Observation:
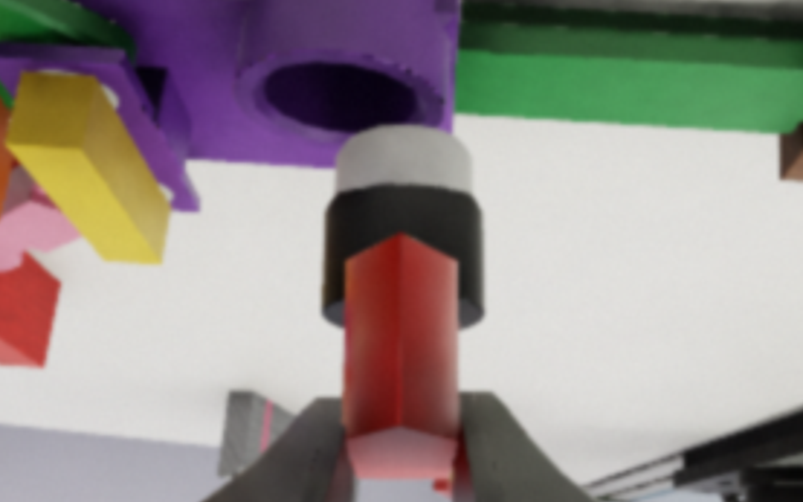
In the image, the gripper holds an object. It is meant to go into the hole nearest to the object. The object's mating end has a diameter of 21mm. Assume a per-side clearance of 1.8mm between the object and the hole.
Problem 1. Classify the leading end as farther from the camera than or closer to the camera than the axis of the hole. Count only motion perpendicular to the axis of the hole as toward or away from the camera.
Closer
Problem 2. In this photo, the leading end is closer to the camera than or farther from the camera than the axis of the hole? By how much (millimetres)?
Closer, 4.6 mm
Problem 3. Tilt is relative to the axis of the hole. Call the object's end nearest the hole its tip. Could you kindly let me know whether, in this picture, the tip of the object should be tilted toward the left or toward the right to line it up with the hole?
The tip should be tilted toward the right.
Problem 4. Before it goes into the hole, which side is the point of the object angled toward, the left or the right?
It's angled toward the left.
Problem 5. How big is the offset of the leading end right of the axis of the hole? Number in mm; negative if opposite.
10.8
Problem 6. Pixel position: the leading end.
(404, 150)
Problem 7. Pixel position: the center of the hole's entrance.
(339, 106)
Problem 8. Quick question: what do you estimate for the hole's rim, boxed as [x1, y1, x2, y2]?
[256, 63, 422, 143]
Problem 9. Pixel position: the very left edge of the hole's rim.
(255, 97)
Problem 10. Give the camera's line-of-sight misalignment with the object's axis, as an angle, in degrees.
65.3 degrees
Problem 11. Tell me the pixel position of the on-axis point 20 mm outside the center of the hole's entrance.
(326, 223)
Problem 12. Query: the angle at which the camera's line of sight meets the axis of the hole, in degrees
62.9 degrees
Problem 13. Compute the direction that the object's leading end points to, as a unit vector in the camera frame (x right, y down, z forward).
[0.01, -0.95, 0.33]
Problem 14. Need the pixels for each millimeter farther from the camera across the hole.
2.9
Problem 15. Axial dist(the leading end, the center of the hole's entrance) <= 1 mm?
No
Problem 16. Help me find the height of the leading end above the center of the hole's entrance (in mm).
8.7 mm
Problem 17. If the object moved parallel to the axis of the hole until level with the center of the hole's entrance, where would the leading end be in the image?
(408, 100)
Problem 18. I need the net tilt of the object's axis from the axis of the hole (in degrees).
4.2 degrees
